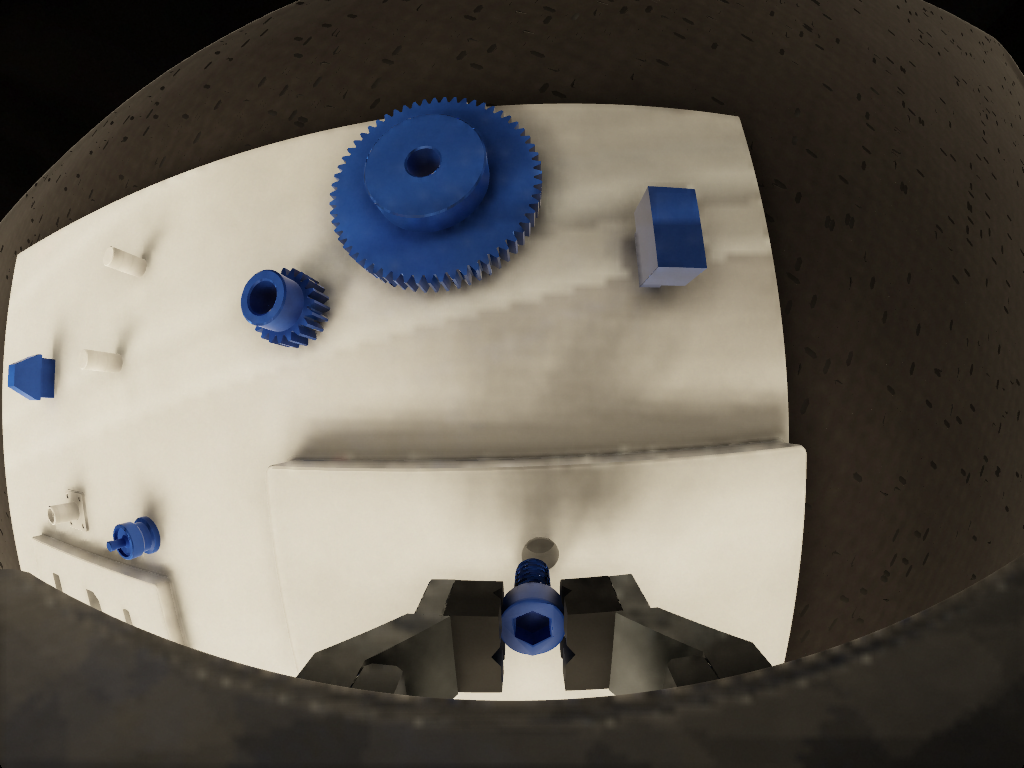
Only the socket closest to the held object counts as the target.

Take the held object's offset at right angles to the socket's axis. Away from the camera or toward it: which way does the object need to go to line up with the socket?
toward
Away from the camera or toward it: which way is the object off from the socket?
away
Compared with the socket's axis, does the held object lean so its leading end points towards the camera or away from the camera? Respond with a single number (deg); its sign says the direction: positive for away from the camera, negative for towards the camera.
-1
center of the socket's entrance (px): (540, 554)
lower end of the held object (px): (532, 572)
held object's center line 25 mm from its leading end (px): (532, 619)
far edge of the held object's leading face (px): (532, 587)
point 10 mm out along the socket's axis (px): (541, 568)
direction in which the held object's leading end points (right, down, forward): [0.04, 0.04, 1.00]
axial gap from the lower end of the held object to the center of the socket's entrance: 1.8 mm
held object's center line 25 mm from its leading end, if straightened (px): (532, 618)
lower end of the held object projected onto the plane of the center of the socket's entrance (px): (532, 570)
